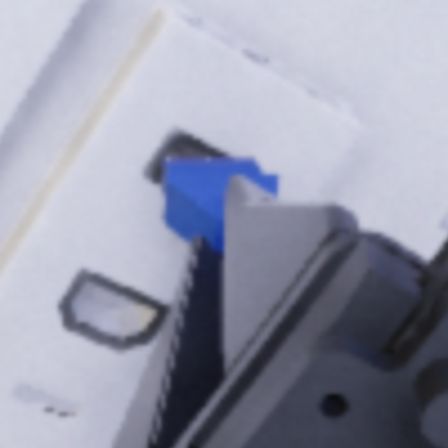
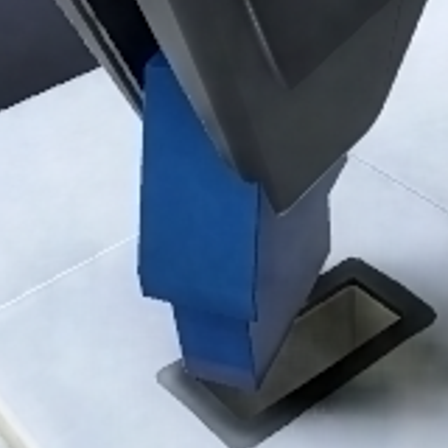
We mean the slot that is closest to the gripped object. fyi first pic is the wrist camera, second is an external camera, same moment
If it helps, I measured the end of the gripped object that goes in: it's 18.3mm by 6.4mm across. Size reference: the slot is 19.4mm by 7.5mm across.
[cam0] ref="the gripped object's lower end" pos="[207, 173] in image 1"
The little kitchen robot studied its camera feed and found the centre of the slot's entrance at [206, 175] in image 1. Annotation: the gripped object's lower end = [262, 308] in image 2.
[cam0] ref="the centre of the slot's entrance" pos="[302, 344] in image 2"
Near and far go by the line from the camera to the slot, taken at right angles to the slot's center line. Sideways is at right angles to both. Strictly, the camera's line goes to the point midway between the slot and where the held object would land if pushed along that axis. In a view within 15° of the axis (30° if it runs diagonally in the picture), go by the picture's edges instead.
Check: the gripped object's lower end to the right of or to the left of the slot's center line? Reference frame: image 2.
Left

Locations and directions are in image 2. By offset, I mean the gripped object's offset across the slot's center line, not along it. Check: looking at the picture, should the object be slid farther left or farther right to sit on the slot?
Farther right

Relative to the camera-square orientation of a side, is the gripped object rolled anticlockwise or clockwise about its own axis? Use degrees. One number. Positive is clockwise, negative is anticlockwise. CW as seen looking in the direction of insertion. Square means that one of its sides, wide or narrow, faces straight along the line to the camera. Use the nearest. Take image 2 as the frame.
26

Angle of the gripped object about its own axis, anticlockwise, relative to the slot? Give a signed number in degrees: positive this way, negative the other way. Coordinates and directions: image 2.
29

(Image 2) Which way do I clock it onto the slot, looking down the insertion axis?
Clockwise

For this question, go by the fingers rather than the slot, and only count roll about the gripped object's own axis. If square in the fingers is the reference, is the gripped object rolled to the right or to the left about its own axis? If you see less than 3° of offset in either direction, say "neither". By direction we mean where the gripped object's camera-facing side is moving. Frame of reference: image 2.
Right
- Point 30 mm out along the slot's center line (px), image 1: [248, 254]
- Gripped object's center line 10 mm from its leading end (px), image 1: [220, 197]
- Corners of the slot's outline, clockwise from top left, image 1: [177, 140], [254, 181], [233, 209], [156, 170]
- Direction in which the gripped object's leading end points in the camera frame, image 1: [-0.21, -0.41, 0.89]
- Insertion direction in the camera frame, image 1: [-0.22, -0.42, 0.88]
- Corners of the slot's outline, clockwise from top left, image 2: [191, 374], [352, 276], [407, 315], [243, 423]
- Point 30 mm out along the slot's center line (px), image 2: [285, 44]
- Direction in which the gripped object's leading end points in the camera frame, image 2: [0.10, 0.73, 0.67]
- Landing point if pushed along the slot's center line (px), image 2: [266, 346]
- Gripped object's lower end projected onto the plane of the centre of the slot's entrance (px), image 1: [202, 162]
